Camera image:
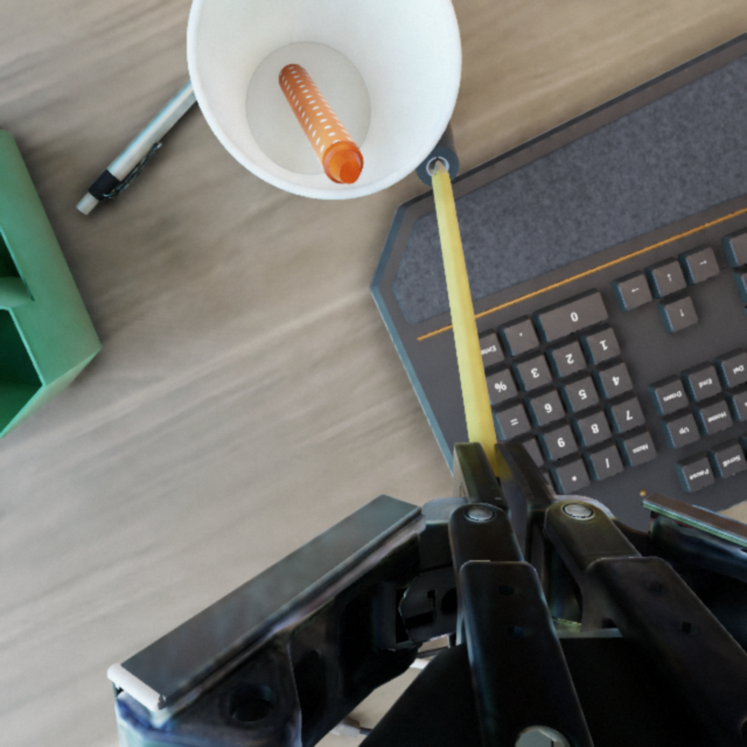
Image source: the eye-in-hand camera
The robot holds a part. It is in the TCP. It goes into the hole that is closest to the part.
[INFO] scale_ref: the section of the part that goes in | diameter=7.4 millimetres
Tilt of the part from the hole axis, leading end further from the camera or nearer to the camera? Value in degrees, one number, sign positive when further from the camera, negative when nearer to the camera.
-3

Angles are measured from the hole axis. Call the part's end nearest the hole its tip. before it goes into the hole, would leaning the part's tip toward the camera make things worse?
yes

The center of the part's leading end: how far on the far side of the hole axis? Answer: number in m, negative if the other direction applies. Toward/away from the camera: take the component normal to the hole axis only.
-0.0075

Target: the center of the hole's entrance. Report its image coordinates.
(437, 167)

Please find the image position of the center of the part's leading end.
(437, 157)

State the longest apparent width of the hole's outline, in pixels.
19

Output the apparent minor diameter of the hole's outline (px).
17

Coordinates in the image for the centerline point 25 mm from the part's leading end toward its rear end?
(442, 190)

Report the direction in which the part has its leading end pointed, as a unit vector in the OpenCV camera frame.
[-0.02, -0.75, 0.67]

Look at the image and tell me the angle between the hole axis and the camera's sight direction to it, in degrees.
28

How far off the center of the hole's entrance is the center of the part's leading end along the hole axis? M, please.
0.0058 m

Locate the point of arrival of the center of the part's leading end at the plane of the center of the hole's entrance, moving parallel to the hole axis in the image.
(436, 151)

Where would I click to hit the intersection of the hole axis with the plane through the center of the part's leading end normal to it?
(438, 174)

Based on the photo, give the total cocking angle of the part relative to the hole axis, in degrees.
3
